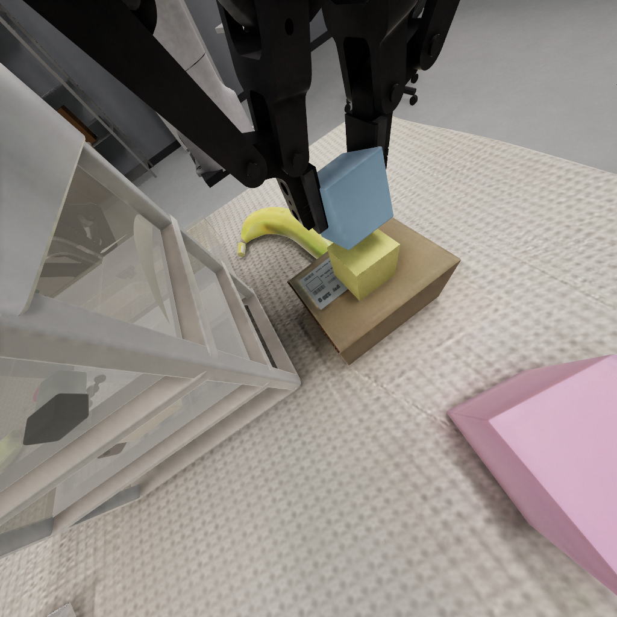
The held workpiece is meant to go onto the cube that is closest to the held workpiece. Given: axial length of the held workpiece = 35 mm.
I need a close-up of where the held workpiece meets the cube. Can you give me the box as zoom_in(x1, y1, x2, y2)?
zoom_in(290, 150, 460, 320)
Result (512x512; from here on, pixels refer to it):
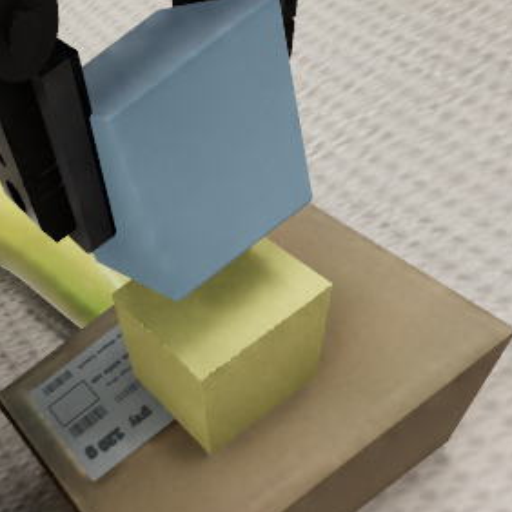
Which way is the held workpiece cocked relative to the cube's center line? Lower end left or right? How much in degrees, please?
11 degrees right
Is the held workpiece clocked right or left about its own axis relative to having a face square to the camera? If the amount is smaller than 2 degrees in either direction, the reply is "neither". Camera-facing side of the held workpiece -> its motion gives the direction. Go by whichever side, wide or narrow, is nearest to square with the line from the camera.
right
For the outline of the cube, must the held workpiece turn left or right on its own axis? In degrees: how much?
1 degree left
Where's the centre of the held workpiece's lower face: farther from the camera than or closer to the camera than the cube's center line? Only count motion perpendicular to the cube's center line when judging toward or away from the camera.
farther
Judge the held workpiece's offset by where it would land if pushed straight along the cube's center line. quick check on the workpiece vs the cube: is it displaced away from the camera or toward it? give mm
away from the camera, 4.6 mm
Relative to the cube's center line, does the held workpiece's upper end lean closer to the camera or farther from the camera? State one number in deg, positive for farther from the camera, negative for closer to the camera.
15
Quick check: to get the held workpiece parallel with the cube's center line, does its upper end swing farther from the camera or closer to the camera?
closer
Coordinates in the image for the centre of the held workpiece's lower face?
(194, 234)
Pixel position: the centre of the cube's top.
(213, 288)
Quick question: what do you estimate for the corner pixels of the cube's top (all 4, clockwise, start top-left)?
(108, 293), (225, 207), (334, 283), (201, 381)
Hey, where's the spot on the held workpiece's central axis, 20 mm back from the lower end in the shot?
(164, 142)
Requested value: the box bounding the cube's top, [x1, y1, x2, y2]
[108, 207, 334, 381]
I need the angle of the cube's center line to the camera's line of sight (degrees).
42
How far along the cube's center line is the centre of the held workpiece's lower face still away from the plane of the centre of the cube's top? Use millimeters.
12.5 mm
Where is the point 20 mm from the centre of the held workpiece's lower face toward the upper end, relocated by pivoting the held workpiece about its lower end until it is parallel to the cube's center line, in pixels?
(185, 151)
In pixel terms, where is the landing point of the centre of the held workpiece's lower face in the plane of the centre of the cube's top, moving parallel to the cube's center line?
(199, 275)
